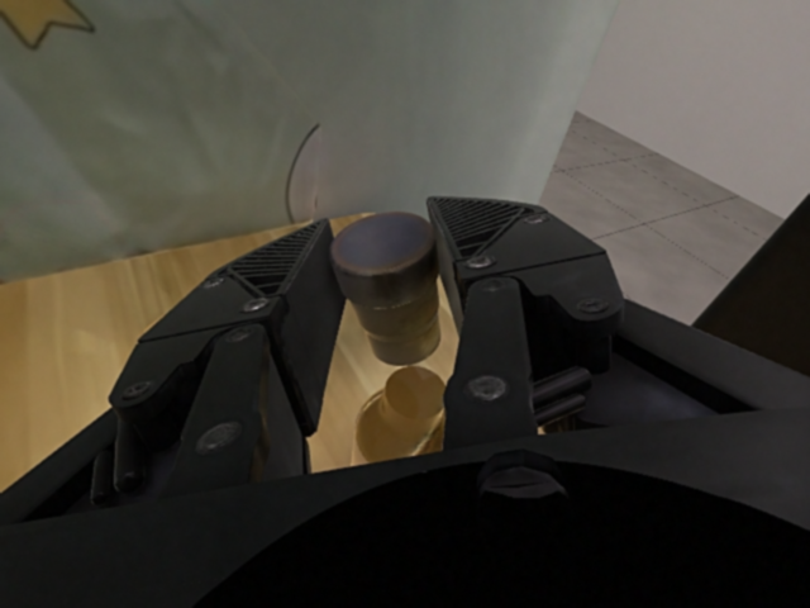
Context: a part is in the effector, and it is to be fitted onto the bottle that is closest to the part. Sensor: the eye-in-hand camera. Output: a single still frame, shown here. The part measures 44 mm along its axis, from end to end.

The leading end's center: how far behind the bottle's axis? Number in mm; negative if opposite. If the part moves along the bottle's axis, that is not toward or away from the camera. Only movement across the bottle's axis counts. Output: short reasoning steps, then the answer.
Leading end at [405, 338], bottle at [416, 391]
Gap along the axis ≈ 20.8 mm
Pushed straight on, it lands at [398, 372]
Its miss has a component of 14.2 px away from the viewer
Scale that way ≈ 2.04 px/mm
Offset = 14.2 / 2.04 = 7.0 mm
Final answer: 7.0
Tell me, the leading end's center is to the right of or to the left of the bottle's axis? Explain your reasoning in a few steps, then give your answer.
Leading end at [405, 338], bottle at [416, 391]
Gap along the axis ≈ 20.8 mm
Pushed straight on, it lands at [398, 372]
Its miss has a component of 21.9 px to the left
Scale that way ≈ 2.5 px/mm
Offset = 21.9 / 2.5 = 8.8 mm
Final answer: Left
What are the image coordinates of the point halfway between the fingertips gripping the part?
[385, 246]
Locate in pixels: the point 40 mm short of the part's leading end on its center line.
[382, 251]
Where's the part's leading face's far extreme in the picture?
[411, 313]
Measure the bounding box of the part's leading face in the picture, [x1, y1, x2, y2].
[370, 313, 441, 366]
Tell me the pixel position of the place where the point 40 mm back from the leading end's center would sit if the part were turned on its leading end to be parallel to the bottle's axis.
[423, 252]
